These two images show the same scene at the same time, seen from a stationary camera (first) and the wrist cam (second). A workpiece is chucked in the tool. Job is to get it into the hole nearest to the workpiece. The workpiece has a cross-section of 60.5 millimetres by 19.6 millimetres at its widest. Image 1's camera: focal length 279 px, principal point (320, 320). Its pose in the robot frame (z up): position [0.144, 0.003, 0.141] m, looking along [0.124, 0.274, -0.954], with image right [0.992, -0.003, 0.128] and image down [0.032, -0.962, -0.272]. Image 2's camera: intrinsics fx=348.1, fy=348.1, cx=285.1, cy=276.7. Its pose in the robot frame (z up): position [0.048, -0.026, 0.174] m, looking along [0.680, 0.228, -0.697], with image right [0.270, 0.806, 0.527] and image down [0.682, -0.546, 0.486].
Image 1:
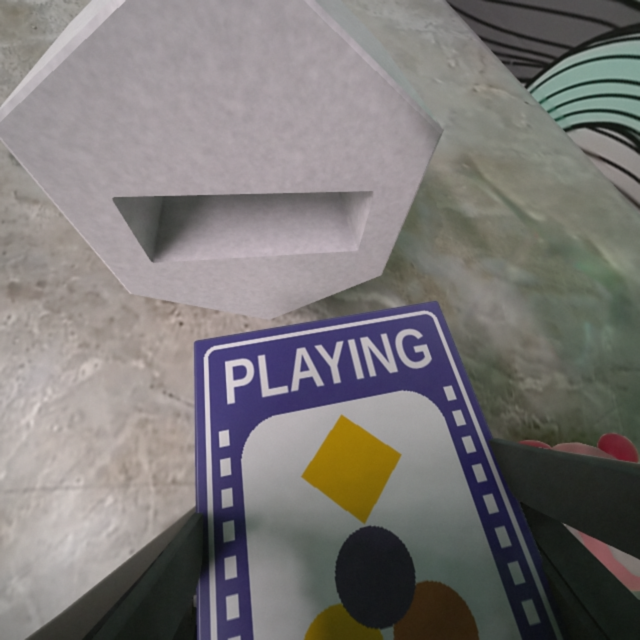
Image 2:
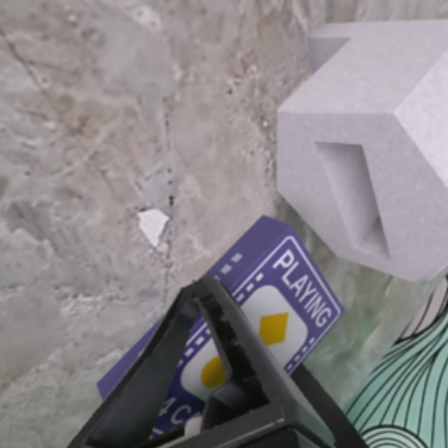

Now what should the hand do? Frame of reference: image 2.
Swing the workpiece's tail end 3° to the right and 5° nearer to the camera, pivoting on its leading end. Twist it 5° clockwise, as seen from its tail end. Shift the workpiece 19 mm nearer to the camera. Then guide it straight in.
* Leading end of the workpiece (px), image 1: (319, 333)
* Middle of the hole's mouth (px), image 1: (257, 228)
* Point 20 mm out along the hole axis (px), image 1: (261, 287)
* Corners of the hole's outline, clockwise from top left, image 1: (110, 197), (375, 190), (358, 250), (151, 262)
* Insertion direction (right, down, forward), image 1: [-0.16, -0.86, 0.49]
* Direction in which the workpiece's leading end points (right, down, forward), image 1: [-0.19, -0.90, 0.39]
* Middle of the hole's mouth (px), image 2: (356, 207)
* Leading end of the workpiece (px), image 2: (307, 266)
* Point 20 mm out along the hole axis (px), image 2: (330, 240)
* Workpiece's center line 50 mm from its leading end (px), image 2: (231, 351)
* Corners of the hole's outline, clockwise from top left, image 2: (314, 141), (362, 144), (391, 261), (353, 249)
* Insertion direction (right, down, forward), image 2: [0.60, -0.73, 0.31]
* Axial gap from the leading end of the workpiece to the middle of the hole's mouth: 28 mm
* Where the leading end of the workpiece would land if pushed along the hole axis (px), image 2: (341, 224)
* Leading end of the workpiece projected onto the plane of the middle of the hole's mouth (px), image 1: (306, 257)
